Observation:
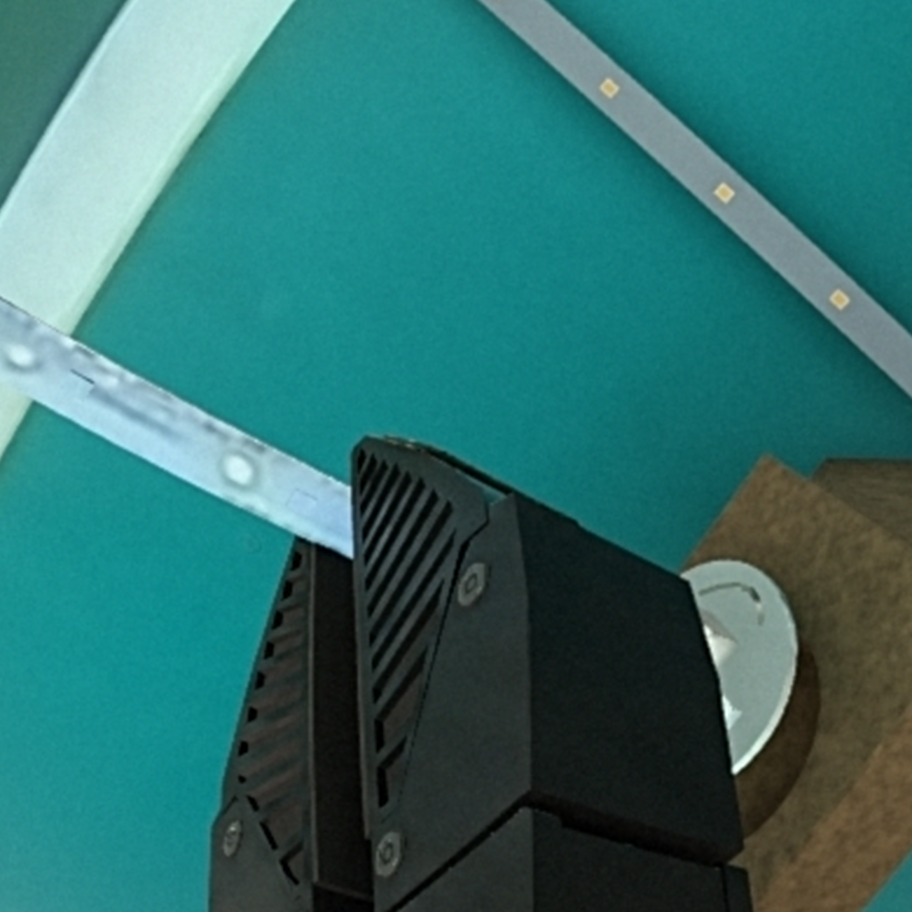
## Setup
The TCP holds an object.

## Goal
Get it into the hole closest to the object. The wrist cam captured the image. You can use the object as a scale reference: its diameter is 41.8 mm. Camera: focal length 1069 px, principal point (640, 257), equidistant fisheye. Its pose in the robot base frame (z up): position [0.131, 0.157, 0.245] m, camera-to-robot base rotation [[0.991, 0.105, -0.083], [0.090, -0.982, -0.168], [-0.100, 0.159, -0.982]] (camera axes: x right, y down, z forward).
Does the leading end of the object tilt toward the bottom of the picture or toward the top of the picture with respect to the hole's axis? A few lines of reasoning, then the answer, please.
Leading end at (702, 676)
50 mm back along its center line: (468, 574)
If it were straight, that would be at (470, 547)
The difference has a component of 24.4 px toward the bottom of the picture
At about 6.68 px/mm, that's 24.4 / 6.68 = 3.7 mm
Its tail end leans asin(3.7 / 50) = 4° that way, so its leading end points toward the top of the picture
Answer: up

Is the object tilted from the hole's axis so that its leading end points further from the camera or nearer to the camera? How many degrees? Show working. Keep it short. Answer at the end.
If it were straight, the object would be seen about 51° from end-on
It's seen about 47° from end-on
Its tail end leans 51 - 47 = 4° nearer to the camera, so its leading end points further from the camera
Answer: 4° further

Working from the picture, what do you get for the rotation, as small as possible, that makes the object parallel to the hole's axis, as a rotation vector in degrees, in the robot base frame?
[-4, -4, -1]

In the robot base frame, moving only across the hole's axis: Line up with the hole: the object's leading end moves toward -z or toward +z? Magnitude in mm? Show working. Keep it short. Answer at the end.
Move toward the bottom of the picture ≈ 7.9 mm, along [-0.35, -0.79, 0.50]
Move further from the camera ≈ -0.3 mm, along [-0.57, -0.24, -0.78]
z: 7.9 × 0.5 + -0.3 × -0.78 = 4.2 mm
Answer: 4.2 mm +z

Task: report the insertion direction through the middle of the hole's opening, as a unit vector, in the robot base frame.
[0.74, -0.56, -0.37]

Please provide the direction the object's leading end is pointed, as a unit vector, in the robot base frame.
[0.72, -0.52, -0.46]
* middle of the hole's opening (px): (715, 733)
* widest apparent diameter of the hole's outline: 262 px
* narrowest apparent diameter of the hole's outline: 172 px
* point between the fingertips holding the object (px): (410, 520)
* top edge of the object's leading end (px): (752, 567)
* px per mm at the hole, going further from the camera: 3.7
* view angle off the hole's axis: 49°
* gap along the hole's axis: 8.3 mm
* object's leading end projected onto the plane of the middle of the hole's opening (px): (735, 693)
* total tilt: 6°
